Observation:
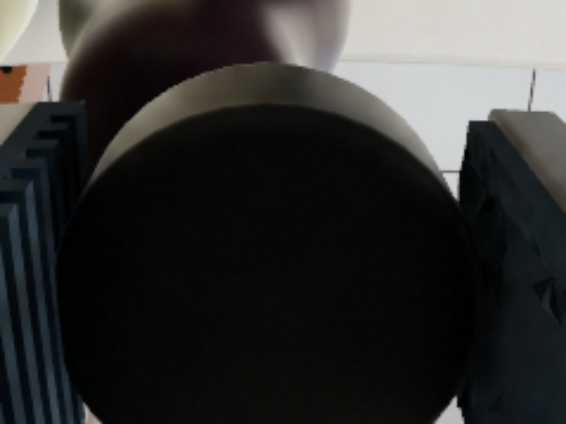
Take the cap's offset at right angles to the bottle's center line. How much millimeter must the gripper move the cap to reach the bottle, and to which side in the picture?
9.8 mm to the left
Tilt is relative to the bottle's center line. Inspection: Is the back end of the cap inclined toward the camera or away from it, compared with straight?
The back end is inclined 8° toward the camera.
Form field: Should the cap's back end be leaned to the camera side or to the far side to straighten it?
The back end should be leaned 8° to the far side.
